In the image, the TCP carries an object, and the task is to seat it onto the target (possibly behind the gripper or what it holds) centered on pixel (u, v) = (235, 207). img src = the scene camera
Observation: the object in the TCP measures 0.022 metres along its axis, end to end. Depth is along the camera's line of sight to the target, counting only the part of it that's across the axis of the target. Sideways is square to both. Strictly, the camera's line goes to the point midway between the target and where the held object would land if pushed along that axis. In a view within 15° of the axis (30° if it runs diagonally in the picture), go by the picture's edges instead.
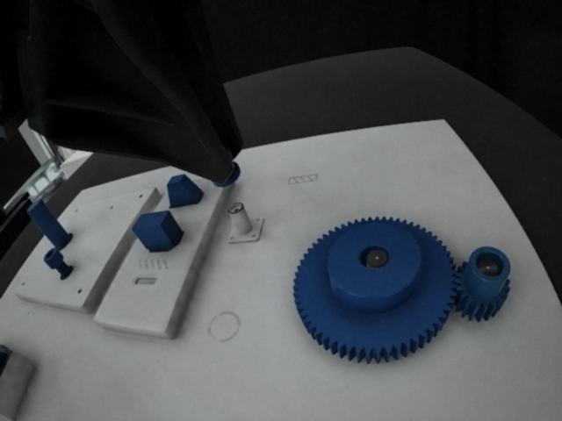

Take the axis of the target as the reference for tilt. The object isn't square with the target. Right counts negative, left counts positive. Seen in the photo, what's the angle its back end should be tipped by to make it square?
-5.3°
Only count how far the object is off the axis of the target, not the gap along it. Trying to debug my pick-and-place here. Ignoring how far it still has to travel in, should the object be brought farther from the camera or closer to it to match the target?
Farther
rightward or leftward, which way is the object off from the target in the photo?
rightward
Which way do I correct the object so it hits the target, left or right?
left
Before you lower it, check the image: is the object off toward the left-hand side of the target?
No
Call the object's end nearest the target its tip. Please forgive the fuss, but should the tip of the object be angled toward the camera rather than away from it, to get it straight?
Yes
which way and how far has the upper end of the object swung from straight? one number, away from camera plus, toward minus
-11.5°
